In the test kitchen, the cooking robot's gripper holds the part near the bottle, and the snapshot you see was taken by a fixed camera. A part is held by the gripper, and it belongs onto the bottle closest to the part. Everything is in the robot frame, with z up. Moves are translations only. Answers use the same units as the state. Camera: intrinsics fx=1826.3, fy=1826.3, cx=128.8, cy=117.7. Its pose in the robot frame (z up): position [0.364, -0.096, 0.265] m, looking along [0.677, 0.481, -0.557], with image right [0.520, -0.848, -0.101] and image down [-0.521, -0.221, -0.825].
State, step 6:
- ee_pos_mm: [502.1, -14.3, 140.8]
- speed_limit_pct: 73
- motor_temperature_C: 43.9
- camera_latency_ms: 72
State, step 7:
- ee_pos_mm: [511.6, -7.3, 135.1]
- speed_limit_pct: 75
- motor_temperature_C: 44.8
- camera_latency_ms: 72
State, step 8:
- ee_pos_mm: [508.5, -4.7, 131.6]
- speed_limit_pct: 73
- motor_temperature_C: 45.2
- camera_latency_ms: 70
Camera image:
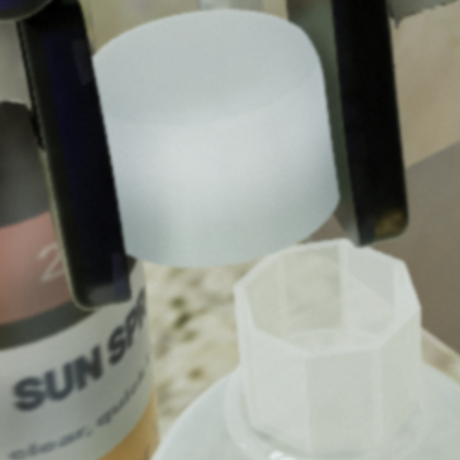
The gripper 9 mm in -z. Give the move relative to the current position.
[0.0, 0.0, -9.0]
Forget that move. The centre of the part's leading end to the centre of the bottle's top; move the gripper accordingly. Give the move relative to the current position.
[9.5, -8.4, -18.9]
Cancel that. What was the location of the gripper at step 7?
[511.6, -7.3, 135.1]
